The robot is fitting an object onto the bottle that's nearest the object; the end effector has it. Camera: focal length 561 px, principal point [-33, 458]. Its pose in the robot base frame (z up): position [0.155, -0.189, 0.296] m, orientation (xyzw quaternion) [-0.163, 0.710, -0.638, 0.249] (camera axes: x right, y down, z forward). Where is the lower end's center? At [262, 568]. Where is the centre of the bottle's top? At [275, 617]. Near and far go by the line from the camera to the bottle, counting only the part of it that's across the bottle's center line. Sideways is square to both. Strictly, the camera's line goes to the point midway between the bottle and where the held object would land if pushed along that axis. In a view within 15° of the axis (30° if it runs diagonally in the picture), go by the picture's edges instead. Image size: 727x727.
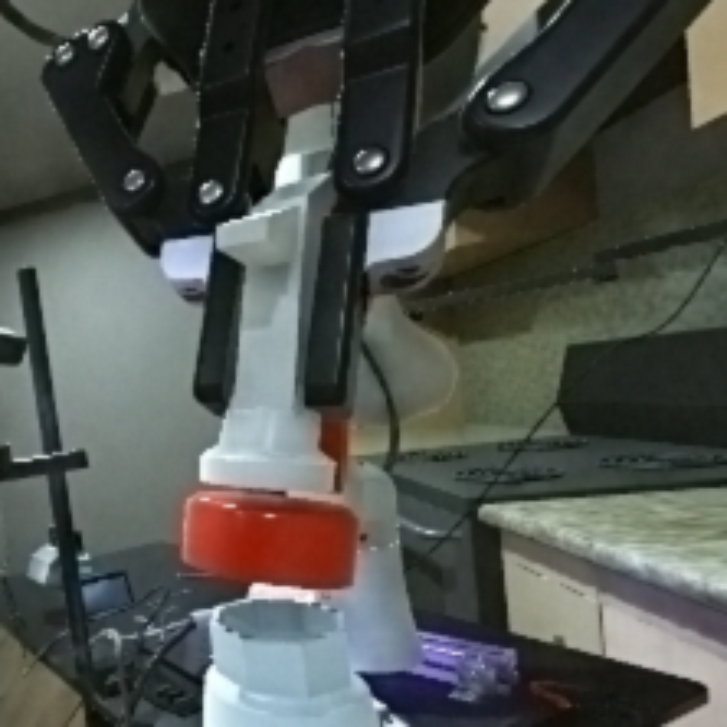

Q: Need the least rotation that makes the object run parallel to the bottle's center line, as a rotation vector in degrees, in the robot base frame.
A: [-7, 9, 0]
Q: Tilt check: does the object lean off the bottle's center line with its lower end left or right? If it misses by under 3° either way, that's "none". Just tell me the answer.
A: left
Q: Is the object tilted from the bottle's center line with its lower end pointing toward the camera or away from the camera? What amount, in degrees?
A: toward, 5.9°
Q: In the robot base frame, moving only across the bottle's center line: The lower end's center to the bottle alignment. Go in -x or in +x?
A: -x
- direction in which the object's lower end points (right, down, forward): [-0.06, 1.00, 0.05]
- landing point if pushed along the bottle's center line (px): [268, 619]
